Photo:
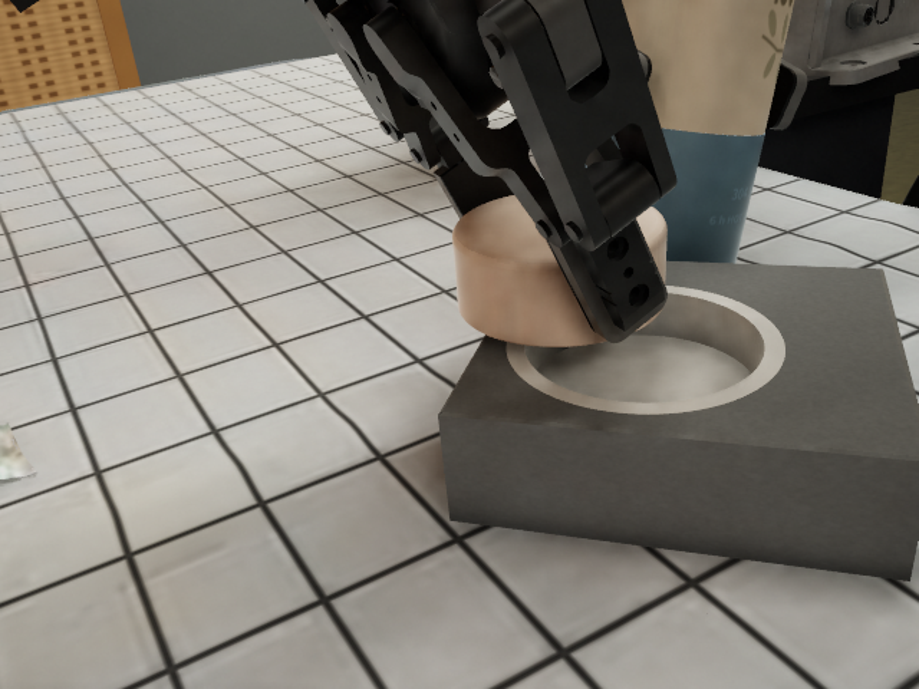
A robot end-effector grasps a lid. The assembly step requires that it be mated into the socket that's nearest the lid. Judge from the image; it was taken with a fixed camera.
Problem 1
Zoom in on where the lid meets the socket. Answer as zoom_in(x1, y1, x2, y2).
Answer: zoom_in(300, 40, 850, 590)
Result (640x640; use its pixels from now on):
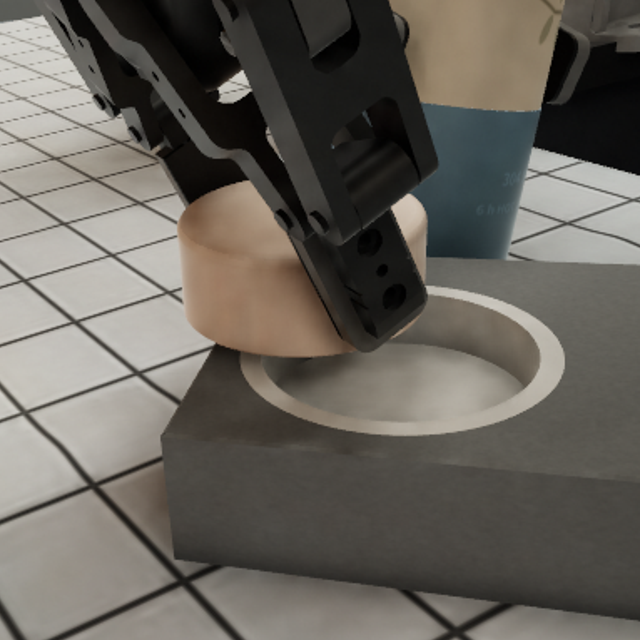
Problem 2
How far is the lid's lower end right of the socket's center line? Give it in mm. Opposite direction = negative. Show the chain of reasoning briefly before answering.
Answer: Bottom at (302, 302), socket at (397, 350)
Gap along the axis ≈ 2.1 mm
Pushed straight in, it lands at (302, 309)
Its miss has a component of 94.0 px left
Scale that way ≈ 3.94 px/mm
Offset = 94.0 / 3.94 = 23.9 mm
Answer: -23.9
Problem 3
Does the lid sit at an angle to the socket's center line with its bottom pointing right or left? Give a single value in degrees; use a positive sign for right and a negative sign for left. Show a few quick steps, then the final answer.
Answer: Bottom at (302, 302)
10 mm back along its center line: (301, 267)
If it were straight, that would be at (301, 267)
The difference has a component of 0.4 px right
At about 3.82 px/mm, that's 0.4 / 3.82 = 0.1 mm
Its top leans asin(0.1 / 10) = 1° that way, so its bottom points left
Answer: -1
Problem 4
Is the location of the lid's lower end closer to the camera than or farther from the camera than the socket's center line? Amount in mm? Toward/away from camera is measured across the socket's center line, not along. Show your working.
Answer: Bottom at (302, 302), socket at (397, 350)
Gap along the axis ≈ 2.1 mm
Pushed straight in, it lands at (302, 309)
Its miss has a component of 42.3 px farther from the camera
Scale that way ≈ 1.76 px/mm
Offset = 42.3 / 1.76 = 24.0 mm
Answer: 24.0 mm farther
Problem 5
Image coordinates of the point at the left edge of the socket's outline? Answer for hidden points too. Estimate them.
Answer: (261, 352)
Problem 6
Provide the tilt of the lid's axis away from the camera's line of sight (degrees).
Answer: 65
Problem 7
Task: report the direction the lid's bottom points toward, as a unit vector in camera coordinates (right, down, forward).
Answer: [0.08, 0.88, 0.46]
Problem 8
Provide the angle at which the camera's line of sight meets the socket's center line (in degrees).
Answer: 62
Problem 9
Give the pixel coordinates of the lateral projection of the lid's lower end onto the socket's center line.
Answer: (397, 342)
